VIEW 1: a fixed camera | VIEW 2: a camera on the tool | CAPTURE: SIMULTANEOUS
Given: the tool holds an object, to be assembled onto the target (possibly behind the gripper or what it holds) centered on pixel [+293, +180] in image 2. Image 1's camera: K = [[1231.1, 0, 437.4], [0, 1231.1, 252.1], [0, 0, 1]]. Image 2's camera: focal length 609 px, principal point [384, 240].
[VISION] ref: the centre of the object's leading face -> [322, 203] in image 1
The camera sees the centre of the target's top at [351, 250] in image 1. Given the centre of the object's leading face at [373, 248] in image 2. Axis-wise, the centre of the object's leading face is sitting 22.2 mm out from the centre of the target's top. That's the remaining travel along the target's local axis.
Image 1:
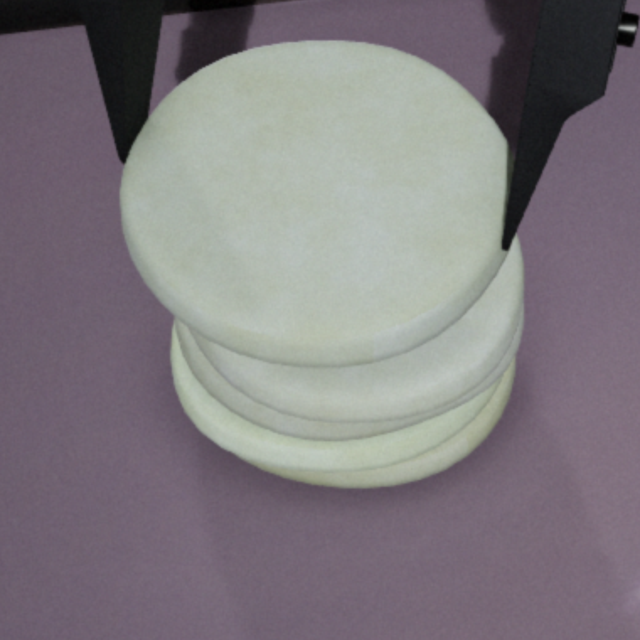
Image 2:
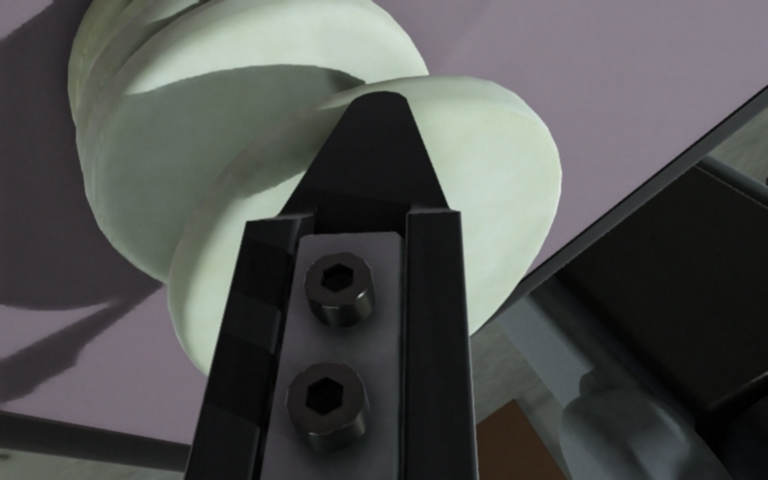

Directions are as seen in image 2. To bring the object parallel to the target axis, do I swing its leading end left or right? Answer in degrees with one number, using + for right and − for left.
1

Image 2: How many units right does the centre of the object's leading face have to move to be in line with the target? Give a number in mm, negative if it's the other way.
-7

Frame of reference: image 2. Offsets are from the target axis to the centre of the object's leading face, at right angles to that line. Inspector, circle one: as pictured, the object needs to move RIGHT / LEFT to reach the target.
Left

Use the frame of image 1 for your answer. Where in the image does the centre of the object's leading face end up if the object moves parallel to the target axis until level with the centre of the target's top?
[325, 276]

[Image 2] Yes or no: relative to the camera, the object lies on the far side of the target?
Yes

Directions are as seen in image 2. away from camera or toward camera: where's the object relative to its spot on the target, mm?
away from camera, 5 mm

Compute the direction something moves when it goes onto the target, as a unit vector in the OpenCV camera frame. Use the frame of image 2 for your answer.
[-0.41, -0.67, 0.62]

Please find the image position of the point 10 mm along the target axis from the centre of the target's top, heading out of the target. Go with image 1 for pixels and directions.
[351, 218]

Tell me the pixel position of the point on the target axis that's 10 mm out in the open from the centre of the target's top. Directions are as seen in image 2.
[308, 211]

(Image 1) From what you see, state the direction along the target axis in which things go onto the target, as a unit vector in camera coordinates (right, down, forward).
[-0.04, 0.64, 0.77]

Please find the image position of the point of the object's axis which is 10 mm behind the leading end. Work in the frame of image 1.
[320, 168]

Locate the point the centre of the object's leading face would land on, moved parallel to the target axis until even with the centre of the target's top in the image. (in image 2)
[332, 177]

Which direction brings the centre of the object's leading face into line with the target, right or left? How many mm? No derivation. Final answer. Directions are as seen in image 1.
6 mm right

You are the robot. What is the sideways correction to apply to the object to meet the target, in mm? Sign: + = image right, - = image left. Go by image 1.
+6 mm
